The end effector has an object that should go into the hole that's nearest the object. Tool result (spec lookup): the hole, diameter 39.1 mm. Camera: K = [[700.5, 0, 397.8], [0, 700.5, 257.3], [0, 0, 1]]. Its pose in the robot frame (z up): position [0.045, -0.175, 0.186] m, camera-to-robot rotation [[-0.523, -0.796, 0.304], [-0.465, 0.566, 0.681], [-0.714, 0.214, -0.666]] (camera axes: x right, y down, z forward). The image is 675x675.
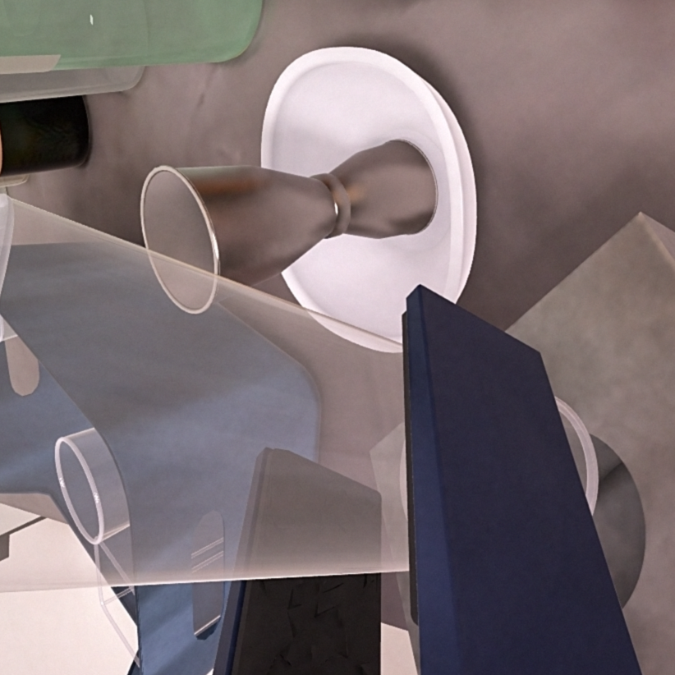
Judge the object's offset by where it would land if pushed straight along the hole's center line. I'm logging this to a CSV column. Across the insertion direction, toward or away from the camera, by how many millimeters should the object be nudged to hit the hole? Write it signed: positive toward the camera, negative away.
2
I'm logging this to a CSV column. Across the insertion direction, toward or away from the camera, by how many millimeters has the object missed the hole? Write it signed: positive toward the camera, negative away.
-2
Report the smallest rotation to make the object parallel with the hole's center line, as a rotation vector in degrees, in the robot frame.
[1, 1, 0]
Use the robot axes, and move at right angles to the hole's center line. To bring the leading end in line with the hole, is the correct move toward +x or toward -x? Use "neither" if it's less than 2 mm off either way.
-x
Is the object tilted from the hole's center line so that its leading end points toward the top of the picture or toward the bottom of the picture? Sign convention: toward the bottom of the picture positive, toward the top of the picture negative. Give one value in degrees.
-1
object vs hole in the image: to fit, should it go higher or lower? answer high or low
low
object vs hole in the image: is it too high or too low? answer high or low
high
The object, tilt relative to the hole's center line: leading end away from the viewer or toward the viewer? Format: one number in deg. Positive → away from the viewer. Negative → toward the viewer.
0
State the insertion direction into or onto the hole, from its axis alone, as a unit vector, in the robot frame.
[-0.47, 0.20, -0.86]
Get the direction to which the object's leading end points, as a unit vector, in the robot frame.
[-0.46, 0.19, -0.87]
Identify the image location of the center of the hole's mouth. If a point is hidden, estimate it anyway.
[558, 526]
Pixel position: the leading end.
[529, 476]
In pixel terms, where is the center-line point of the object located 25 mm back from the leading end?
[437, 461]
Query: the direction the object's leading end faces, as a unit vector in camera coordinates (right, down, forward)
[0.77, 0.29, 0.57]
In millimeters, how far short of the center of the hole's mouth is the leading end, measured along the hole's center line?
8 mm
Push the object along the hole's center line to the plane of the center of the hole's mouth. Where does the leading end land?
[554, 481]
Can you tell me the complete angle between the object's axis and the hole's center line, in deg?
1
